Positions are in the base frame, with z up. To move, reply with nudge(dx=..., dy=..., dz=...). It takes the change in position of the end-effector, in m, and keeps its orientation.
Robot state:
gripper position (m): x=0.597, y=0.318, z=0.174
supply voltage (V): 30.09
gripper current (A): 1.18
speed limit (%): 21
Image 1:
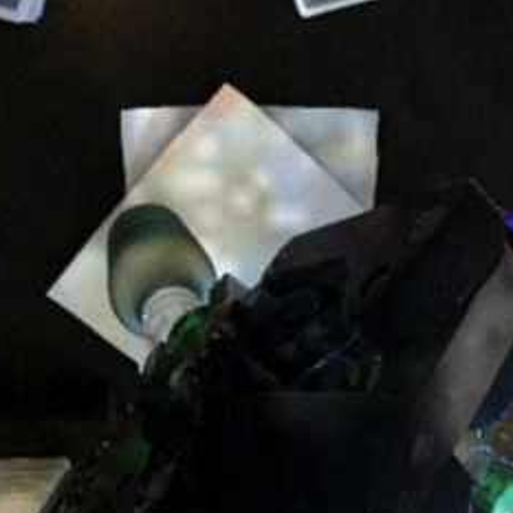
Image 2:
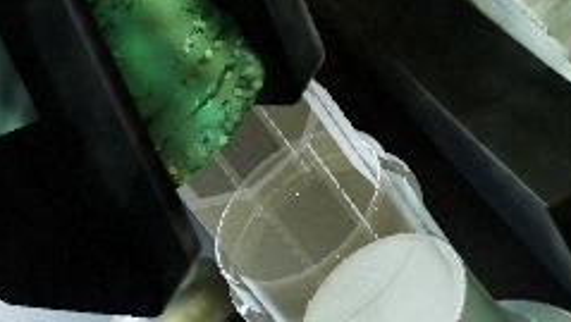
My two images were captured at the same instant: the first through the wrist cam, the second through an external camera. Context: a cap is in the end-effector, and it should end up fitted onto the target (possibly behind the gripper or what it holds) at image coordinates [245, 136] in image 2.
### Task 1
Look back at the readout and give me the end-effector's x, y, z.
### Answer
x=0.597, y=0.318, z=0.174
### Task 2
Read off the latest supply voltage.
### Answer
30.09 V
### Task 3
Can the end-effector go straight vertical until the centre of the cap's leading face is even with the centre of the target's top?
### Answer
nudge(dx=0.000, dy=0.000, dz=-0.009)
